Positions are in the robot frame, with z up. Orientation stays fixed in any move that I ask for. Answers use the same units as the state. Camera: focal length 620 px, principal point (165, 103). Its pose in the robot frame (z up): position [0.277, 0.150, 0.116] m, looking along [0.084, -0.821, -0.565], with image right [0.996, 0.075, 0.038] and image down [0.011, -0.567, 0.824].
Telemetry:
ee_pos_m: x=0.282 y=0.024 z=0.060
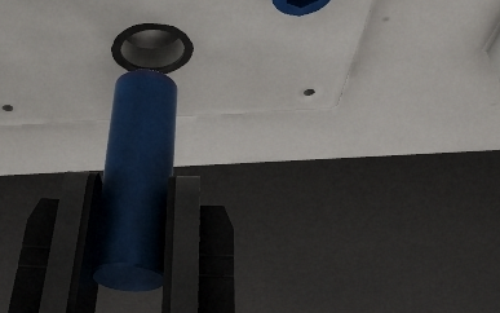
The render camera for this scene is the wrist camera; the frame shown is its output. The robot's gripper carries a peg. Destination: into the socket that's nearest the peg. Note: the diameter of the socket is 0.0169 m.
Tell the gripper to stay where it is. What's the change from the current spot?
x=0.000 y=0.000 z=0.000
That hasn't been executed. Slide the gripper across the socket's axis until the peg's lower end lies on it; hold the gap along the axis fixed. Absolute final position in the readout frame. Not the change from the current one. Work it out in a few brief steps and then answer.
Now at x=0.282 y=0.024 z=0.060
Move by x=0.002 y=-0.002 z=0.000
x: 0.282 + 0.002 = 0.284
y: 0.024 - 0.002 = 0.022
z: 0.060 + 0.000 = 0.060
Answer: x=0.284 y=0.022 z=0.060
